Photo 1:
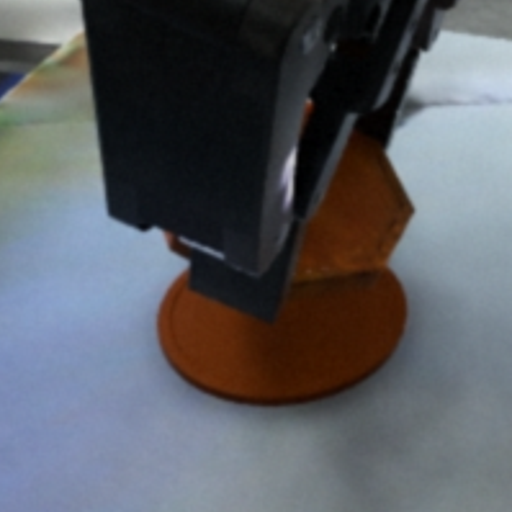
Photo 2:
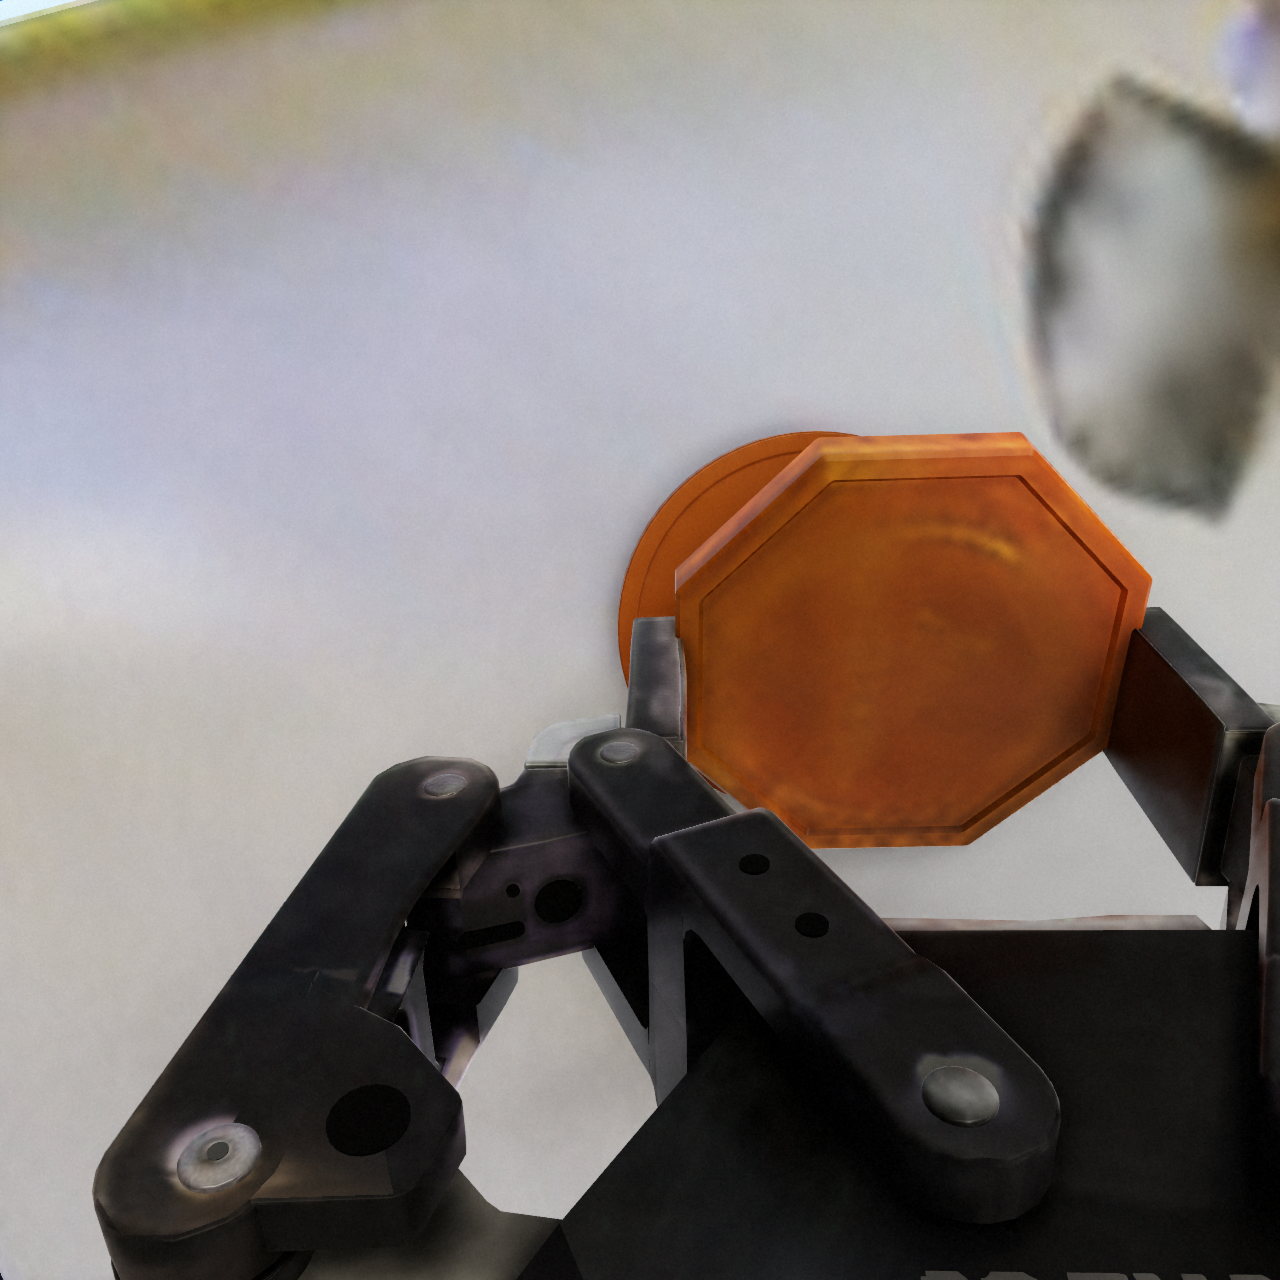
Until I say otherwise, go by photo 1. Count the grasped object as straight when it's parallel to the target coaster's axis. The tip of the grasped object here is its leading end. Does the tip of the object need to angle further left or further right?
Further right

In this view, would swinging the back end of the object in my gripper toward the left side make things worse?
No

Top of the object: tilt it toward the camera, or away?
Away

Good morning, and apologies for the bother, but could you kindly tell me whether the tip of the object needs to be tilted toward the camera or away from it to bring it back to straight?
Toward

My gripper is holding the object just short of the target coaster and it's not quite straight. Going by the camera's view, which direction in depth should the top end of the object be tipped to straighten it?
Away from the camera

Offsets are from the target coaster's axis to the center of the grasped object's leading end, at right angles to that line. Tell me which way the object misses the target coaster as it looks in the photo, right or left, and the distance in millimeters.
Left, 2 millimeters

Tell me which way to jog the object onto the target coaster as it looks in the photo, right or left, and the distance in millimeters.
Right, 2 millimeters

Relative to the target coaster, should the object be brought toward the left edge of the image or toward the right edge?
It should be brought toward the right edge.

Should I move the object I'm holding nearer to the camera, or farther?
I should move it nearer.
